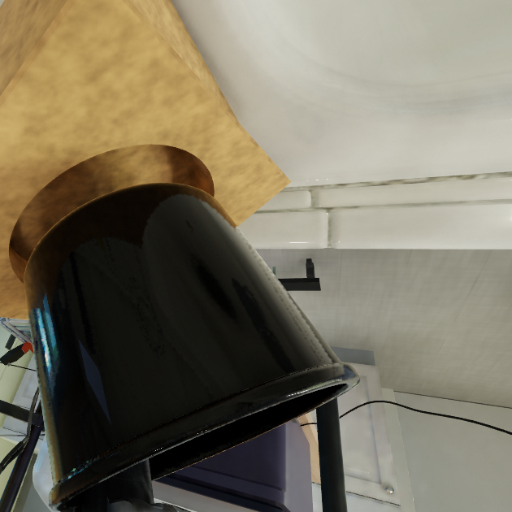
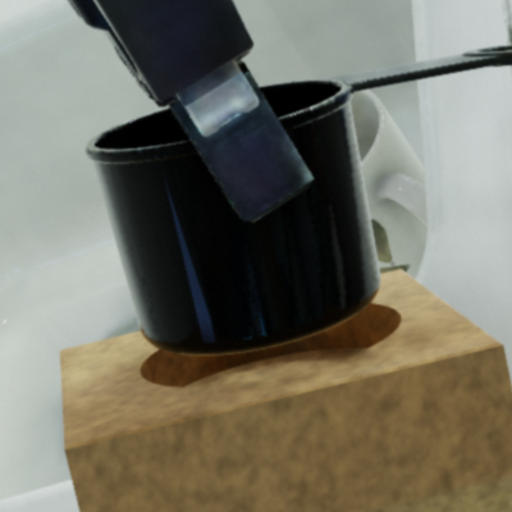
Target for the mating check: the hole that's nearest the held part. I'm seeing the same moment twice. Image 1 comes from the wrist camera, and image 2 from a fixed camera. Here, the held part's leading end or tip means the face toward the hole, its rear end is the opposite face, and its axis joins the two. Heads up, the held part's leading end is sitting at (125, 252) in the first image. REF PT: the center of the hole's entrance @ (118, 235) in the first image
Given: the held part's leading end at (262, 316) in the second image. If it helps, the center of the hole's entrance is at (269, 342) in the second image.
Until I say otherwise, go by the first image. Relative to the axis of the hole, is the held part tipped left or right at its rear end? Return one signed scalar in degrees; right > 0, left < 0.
-3
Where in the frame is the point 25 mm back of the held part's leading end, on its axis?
(152, 317)
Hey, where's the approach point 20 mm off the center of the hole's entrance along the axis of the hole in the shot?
(140, 279)
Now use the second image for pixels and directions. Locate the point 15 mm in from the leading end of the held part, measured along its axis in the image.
(251, 267)
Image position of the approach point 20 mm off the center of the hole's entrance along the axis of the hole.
(254, 276)
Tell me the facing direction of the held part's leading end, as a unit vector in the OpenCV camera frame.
[0.23, 0.95, 0.21]
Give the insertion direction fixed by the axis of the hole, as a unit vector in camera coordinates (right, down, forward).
[0.23, 0.96, 0.16]
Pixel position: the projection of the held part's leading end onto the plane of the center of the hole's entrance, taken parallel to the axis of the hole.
(268, 342)
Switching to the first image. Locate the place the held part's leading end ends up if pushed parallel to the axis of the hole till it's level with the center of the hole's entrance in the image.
(117, 236)
